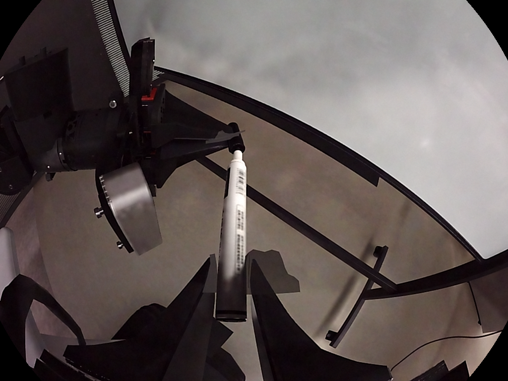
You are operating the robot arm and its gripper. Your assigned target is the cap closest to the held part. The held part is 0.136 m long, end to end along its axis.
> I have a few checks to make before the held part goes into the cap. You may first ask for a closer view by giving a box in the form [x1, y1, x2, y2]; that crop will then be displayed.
[200, 100, 300, 200]
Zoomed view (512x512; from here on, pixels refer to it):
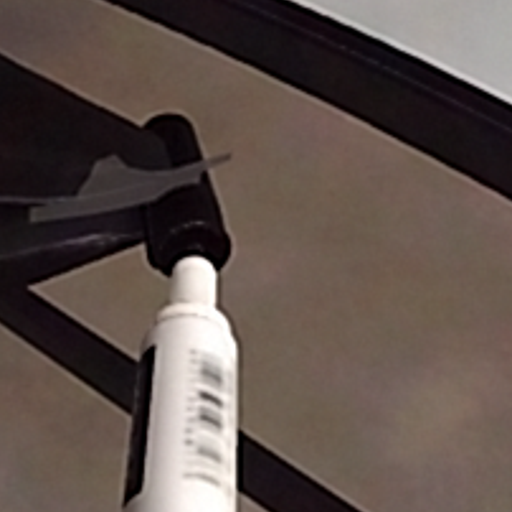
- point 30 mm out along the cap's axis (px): (221, 379)

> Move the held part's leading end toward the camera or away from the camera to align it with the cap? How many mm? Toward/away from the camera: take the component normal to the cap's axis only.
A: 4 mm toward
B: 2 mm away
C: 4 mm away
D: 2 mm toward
C
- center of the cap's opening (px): (192, 253)
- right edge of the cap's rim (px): (224, 245)
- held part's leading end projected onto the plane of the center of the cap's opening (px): (192, 235)
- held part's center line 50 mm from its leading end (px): (181, 464)

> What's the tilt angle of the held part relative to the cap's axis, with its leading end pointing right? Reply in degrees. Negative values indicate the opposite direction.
10

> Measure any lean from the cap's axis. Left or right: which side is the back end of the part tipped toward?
Left
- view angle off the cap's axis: 43°

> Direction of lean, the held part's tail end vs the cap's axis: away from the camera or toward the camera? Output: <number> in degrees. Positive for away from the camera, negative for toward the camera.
-8

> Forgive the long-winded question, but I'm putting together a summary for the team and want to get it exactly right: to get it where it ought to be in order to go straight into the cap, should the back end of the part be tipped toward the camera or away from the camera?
Away
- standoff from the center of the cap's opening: 3 mm
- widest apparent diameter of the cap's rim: 65 px
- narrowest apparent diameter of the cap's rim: 47 px
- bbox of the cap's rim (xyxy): [160, 228, 224, 277]
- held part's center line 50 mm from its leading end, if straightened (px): (250, 481)
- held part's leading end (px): (195, 246)
